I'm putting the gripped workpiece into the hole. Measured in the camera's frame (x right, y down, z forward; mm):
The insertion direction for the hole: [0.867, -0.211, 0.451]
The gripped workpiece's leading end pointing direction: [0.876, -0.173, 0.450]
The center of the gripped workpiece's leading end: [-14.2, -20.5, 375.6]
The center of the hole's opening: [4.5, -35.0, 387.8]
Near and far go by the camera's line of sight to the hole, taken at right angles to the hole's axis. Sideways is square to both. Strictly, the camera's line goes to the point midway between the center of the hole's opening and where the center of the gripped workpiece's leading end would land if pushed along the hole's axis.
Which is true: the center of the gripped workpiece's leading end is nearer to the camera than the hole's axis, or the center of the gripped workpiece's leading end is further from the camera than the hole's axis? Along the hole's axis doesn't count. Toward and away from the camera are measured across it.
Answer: nearer
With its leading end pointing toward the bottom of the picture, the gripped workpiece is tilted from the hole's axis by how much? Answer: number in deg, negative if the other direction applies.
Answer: 2
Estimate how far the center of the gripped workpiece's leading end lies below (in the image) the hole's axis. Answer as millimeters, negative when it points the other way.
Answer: 9.6
